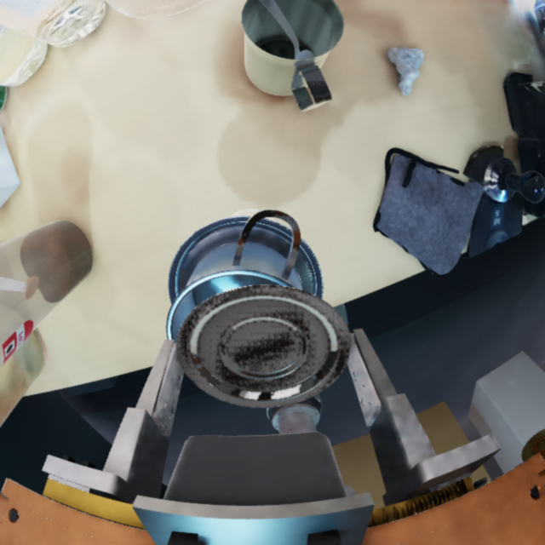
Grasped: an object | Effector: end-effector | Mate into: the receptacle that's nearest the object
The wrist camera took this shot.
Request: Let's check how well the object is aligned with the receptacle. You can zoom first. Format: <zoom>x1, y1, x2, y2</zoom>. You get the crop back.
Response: <zoom>130, 150, 470, 490</zoom>
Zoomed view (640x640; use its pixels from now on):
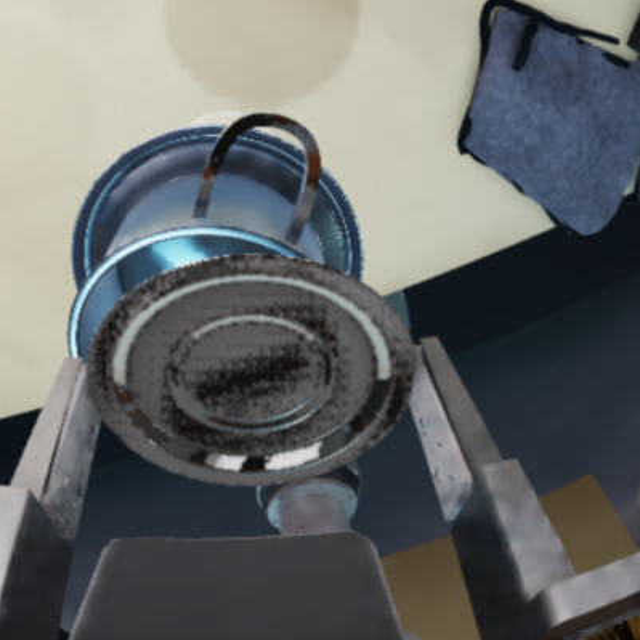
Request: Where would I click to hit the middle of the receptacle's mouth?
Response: (208, 359)
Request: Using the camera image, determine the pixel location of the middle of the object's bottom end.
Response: (251, 373)
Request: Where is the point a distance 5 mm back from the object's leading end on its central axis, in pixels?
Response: (251, 389)
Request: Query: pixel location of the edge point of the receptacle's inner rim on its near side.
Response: (208, 235)
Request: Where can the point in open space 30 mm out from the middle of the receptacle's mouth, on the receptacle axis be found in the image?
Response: (202, 450)
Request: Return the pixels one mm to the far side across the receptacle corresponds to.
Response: 3.3
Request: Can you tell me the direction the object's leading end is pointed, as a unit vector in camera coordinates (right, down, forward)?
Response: [-0.04, -0.48, 0.87]
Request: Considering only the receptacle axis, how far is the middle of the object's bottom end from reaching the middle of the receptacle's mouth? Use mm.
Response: 5.8 mm
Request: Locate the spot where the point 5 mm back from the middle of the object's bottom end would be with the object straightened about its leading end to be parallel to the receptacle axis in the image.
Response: (252, 387)
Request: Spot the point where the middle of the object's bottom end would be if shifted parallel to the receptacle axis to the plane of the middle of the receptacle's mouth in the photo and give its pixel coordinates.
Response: (251, 358)
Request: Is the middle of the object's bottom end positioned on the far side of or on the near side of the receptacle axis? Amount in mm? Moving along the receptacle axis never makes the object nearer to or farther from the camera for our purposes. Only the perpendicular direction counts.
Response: near side, 0.6 mm
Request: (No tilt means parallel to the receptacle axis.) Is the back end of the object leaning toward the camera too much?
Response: No
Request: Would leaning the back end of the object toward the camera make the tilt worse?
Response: No
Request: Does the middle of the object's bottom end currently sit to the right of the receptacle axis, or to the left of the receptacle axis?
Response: right
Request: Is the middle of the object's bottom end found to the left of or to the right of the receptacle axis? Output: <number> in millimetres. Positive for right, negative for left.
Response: 10.2
